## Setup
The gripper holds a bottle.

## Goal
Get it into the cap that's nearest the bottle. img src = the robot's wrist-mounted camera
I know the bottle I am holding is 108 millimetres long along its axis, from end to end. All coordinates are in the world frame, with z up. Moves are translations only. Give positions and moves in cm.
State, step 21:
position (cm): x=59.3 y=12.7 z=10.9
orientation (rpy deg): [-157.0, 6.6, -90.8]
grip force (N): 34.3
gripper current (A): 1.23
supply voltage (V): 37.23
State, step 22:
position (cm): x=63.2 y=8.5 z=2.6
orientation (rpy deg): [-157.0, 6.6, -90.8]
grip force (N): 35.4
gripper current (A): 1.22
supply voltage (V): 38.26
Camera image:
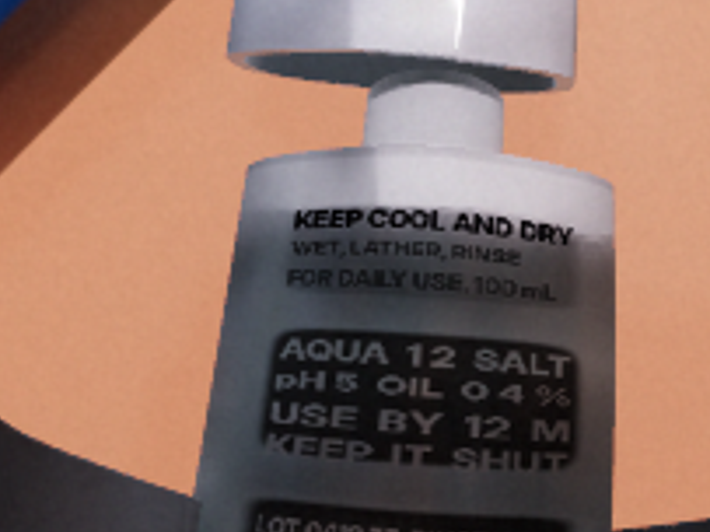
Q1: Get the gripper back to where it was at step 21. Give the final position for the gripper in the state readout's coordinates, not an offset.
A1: x=59.3 y=12.7 z=10.9

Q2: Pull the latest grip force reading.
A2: 35.4 N

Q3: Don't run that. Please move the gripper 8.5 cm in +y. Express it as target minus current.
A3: x=0.0 y=8.5 z=0.0
